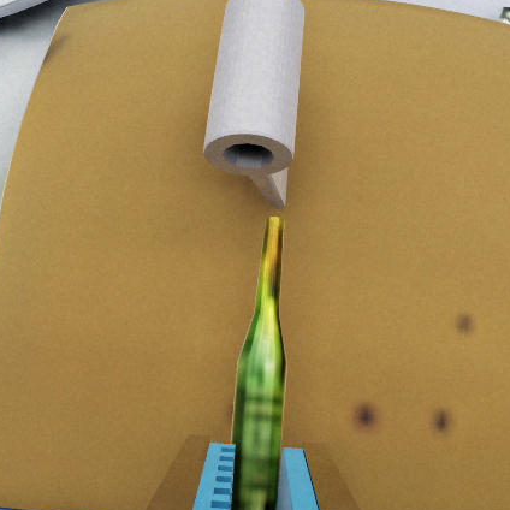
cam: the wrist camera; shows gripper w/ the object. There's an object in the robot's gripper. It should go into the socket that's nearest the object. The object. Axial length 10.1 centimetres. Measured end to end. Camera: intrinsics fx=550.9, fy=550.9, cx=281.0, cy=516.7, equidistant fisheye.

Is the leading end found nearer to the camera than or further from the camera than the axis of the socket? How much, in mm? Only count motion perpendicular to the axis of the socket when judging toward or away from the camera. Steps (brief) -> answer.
Leading end at (275, 220), socket at (248, 156)
Gap along the axis ≈ 12.8 mm
Pushed straight in, it lands at (280, 157)
Its miss has a component of 1.3 px nearer to the camera
Scale that way ≈ 2.72 px/mm
Offset = 1.3 / 2.72 = 0.5 mm
Answer: 0.5 mm nearer
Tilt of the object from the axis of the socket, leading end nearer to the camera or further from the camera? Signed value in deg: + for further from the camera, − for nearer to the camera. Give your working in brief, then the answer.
If it were straight, the object would be seen about 66° from end-on
It's seen about 65° from end-on
Its back end leans 66 - 65 = 1° nearer to the camera, so its leading end points further from the camera
Answer: +1
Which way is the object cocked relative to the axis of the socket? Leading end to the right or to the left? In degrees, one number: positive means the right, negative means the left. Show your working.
Leading end at (275, 220)
30 mm back along its center line: (260, 393)
If it were straight, that would be at (262, 393)
The difference has a component of 2.6 px to the left
At about 6.28 px/mm, that's 2.6 / 6.28 = 0.4 mm
Its back end leans asin(0.4 / 30) = 1° that way, so its leading end points to the right
Answer: +1
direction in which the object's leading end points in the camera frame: [0.08, -0.99, -0.11]
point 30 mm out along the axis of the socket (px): (233, 314)
